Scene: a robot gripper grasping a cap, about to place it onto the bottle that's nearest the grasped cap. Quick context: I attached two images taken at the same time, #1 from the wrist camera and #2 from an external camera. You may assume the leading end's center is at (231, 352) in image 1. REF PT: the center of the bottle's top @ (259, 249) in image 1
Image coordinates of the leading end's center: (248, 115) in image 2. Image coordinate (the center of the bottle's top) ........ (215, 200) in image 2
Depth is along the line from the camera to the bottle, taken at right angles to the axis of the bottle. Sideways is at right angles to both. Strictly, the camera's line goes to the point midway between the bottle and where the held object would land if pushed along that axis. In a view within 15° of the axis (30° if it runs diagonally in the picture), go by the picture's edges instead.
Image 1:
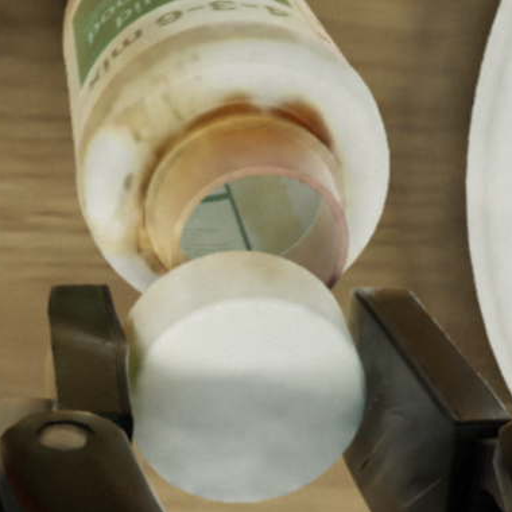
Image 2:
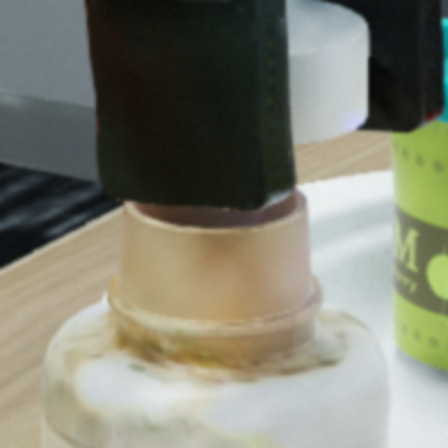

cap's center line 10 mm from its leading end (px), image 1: (246, 398)
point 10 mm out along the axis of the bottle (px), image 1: (273, 286)
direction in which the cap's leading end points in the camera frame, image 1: [-0.01, -0.42, 0.91]
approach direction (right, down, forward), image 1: [0.01, -0.41, 0.91]
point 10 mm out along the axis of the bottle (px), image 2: (216, 121)
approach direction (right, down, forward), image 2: [0.04, 0.93, 0.36]
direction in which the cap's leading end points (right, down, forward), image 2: [0.02, 0.94, 0.35]
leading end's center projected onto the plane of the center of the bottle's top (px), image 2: (246, 222)
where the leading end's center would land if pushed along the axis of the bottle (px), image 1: (215, 300)
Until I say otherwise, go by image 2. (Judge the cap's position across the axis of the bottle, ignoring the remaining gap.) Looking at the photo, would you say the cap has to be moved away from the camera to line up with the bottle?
Yes
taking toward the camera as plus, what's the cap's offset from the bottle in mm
+8 mm
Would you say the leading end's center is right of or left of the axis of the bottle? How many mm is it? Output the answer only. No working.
4 mm right
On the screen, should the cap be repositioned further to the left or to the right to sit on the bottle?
It should be repositioned further to the left.
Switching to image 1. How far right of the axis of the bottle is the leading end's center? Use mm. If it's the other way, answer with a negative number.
-7
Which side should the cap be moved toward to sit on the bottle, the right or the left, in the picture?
right
